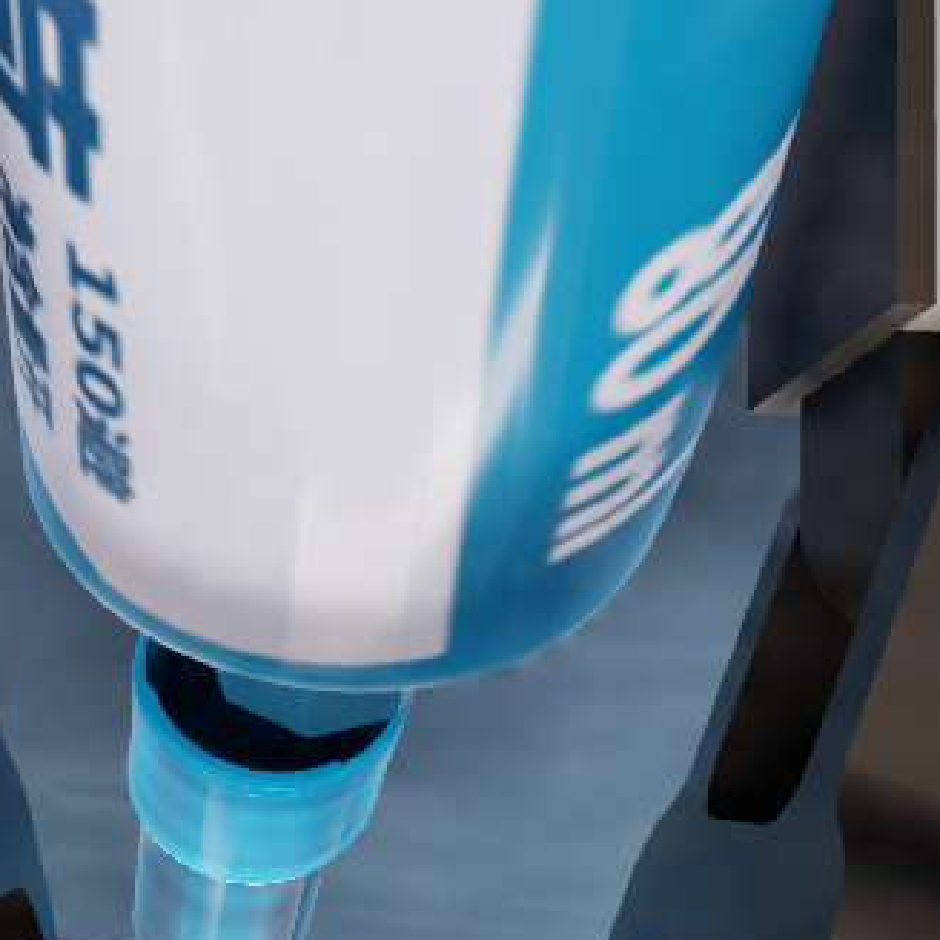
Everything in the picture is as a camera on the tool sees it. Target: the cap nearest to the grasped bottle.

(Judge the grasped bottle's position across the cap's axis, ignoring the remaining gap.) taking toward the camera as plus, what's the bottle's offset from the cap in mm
-2 mm

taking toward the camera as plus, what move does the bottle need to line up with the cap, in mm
+2 mm

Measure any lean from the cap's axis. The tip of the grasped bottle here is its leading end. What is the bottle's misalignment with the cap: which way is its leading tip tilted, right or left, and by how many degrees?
Right, 5 degrees

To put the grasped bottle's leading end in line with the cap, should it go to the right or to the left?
left

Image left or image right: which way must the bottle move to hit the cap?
Image left

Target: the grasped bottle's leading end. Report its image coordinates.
(316, 641)

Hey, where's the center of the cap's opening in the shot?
(273, 663)

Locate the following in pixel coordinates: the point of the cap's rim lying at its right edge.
(397, 692)

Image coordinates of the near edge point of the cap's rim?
(249, 767)

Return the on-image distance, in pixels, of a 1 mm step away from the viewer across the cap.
9.8

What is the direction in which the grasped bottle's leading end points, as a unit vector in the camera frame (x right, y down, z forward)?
[0.06, 0.64, 0.76]

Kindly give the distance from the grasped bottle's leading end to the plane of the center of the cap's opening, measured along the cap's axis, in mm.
1 mm

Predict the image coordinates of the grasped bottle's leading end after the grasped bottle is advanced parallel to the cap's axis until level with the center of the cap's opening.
(314, 650)
